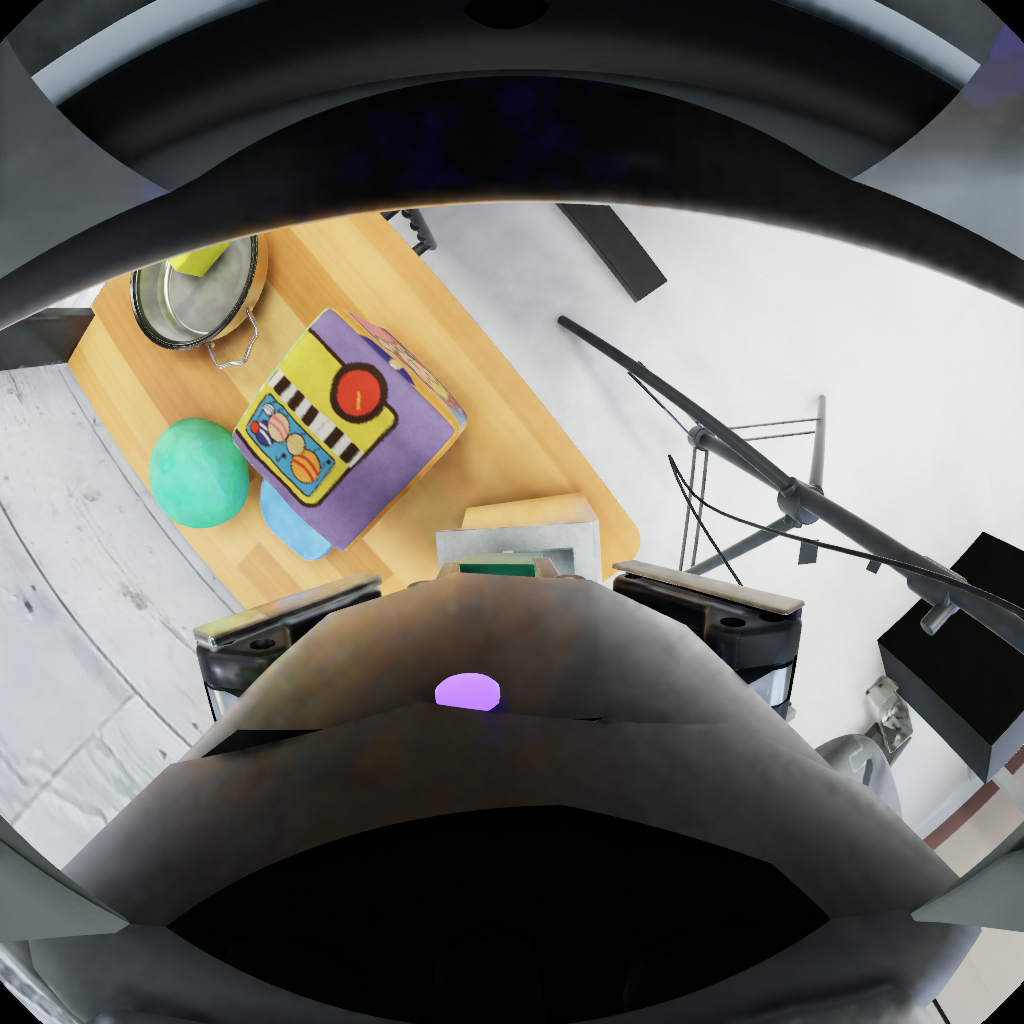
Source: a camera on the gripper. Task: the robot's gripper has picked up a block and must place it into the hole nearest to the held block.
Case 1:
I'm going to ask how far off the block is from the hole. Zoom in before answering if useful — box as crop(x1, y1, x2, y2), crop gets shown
crop(420, 510, 630, 720)
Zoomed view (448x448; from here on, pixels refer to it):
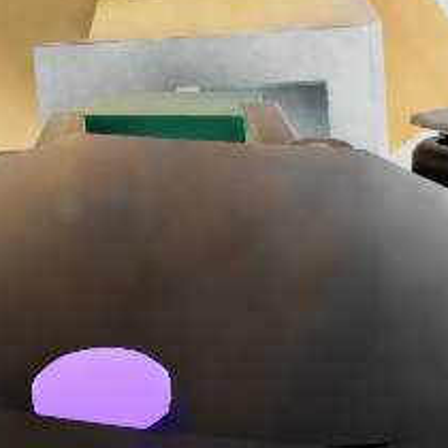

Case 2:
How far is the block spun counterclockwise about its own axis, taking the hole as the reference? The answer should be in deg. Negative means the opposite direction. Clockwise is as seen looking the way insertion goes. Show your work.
Across its leading end, its midline runs from [118, 161] to [264, 163]
Matched to the hole, that would run from [118, 165] to [264, 159]
So it's rolled about 3° clockwise
So: -3

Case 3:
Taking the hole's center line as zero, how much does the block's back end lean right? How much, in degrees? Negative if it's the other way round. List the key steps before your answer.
Leading end at [190, 163]
10 mm back along its center line: [180, 174]
If it were straight, that would be at [177, 171]
The difference has a component of 3.6 px right
At about 5.09 px/mm, that's 3.6 / 5.09 = 0.7 mm
Its back end leans asin(0.7 / 10) = 4° that way, so its leading end points left
So: 4

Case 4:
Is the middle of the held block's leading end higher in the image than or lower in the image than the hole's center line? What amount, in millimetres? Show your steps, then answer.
Leading end at [190, 163], hole at [255, 158]
Gap along the axis ≈ 4.7 mm
Pushed straight in, it lands at [196, 159]
Its miss has a component of 2.9 px toward the bottom of the picture
Scale that way ≈ 4.85 px/mm
Offset = 2.9 / 4.85 = 0.6 mm
So: 0.6 mm lower

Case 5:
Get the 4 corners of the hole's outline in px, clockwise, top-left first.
[175, 87], [327, 79], [336, 229], [186, 233]

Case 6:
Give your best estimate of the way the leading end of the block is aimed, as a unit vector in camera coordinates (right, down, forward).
[0.17, -0.07, 0.98]

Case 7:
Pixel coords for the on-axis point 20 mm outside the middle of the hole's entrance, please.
[235, 175]
